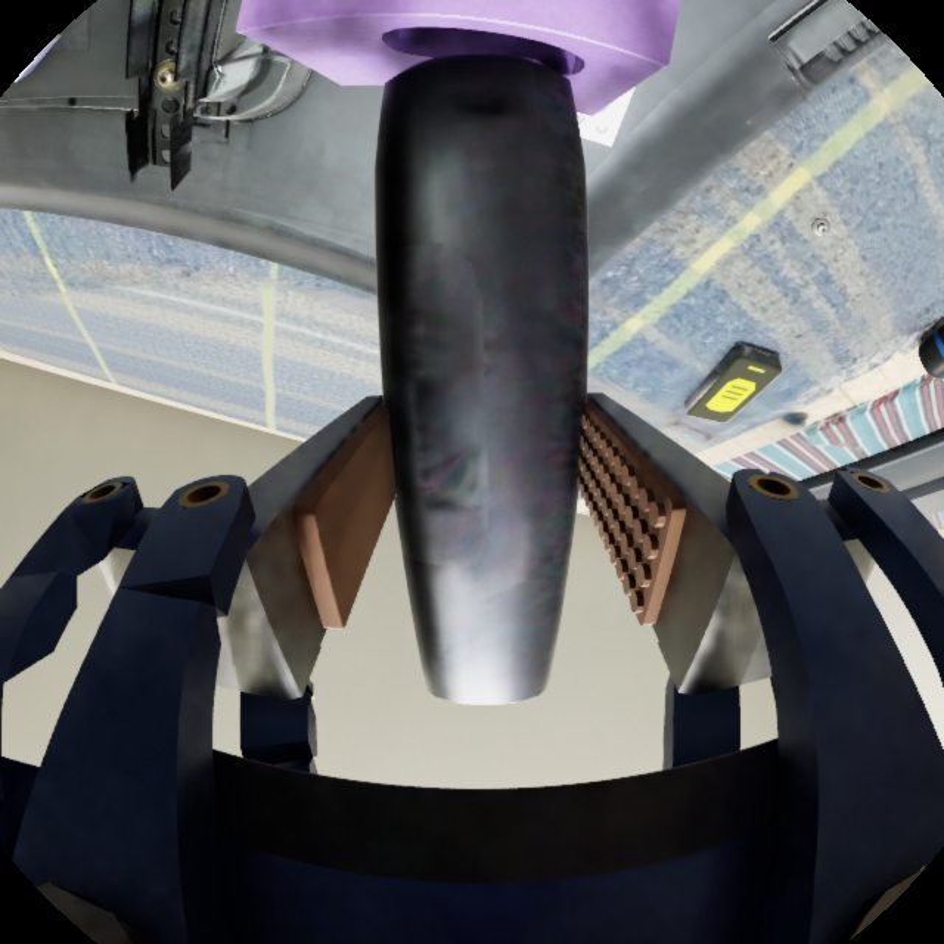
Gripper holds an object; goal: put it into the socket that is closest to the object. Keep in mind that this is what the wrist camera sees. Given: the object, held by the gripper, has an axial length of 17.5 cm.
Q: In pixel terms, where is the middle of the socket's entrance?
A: (483, 49)

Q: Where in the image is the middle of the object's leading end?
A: (477, 73)

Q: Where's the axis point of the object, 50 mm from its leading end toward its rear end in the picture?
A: (482, 267)

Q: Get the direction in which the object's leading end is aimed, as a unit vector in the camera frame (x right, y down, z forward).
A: [-0.02, -0.93, -0.37]

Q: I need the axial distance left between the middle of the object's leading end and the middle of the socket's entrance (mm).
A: 6.9 mm

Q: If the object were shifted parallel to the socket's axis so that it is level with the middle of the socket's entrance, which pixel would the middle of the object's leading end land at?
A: (482, 49)

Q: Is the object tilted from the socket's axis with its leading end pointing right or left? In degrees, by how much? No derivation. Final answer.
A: left, 9.5°

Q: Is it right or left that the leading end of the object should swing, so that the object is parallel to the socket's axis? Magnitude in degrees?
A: right, 9.5°

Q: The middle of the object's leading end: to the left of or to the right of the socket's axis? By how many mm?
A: left, 0.3 mm

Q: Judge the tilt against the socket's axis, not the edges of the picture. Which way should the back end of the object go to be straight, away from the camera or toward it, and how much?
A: Away from the camera, 17.3 degrees.

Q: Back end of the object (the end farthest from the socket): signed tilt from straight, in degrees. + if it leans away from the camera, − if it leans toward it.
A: -17.3°

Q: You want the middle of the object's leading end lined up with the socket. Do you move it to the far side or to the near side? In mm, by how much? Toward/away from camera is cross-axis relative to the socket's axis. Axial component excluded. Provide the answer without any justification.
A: near side, 0.3 mm

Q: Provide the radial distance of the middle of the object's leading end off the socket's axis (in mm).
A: 0.4 mm
